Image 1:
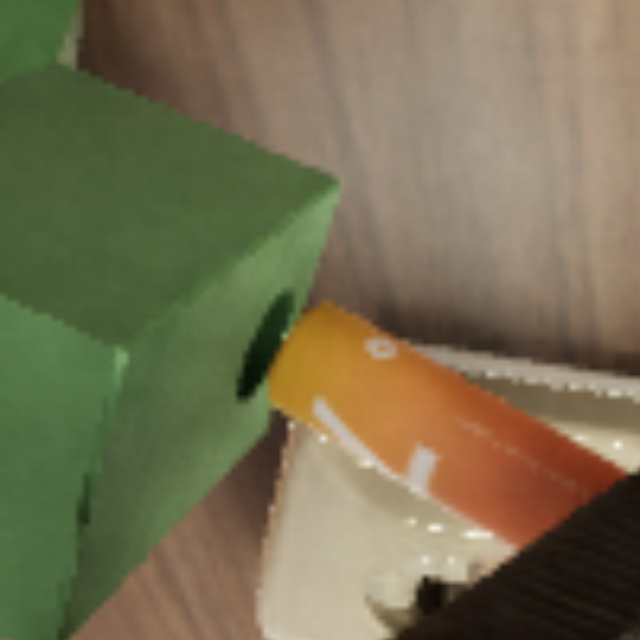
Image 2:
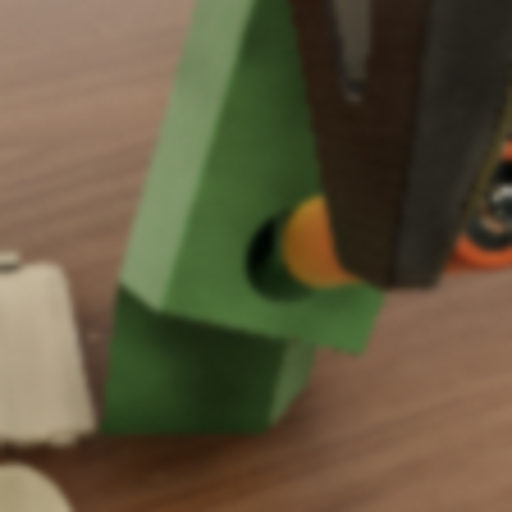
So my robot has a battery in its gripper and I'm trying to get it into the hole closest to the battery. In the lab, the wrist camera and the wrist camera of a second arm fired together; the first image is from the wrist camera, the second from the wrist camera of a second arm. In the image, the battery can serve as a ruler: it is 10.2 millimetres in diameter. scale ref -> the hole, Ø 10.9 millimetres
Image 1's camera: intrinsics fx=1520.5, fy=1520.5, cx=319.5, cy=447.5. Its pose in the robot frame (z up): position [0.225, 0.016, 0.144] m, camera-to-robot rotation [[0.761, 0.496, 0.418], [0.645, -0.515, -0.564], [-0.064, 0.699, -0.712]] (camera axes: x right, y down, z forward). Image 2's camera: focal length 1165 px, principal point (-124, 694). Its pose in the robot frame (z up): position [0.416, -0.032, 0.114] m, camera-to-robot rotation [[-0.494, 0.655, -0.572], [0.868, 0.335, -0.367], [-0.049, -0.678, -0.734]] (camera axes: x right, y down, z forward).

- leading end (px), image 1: (297, 351)
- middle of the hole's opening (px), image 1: (265, 346)
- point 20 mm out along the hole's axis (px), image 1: (472, 437)
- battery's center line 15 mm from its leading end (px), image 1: (445, 437)
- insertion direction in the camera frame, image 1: [-0.90, -0.41, 0.17]
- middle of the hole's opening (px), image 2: (290, 257)
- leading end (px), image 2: (324, 242)
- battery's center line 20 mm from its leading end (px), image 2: (392, 228)
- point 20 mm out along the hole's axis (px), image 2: (346, 279)
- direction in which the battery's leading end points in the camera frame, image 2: [0.01, -0.30, 0.95]
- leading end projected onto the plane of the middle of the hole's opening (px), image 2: (314, 238)
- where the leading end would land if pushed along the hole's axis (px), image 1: (260, 335)
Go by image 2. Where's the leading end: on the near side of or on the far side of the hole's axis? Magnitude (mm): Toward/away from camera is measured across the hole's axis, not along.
far side, 2 mm
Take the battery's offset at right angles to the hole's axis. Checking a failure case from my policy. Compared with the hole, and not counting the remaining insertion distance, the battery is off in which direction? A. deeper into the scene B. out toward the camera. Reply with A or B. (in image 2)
A
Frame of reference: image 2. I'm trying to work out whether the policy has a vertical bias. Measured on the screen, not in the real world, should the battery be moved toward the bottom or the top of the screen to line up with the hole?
Bottom
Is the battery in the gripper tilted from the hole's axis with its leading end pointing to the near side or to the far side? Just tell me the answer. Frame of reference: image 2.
far side
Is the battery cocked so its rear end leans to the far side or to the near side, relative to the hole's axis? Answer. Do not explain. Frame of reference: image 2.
near side
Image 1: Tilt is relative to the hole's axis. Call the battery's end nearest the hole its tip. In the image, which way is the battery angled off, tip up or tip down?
Tip up
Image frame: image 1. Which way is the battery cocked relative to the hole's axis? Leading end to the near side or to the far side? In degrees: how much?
far side, 7.2°
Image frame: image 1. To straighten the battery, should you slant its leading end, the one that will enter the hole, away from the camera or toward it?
toward
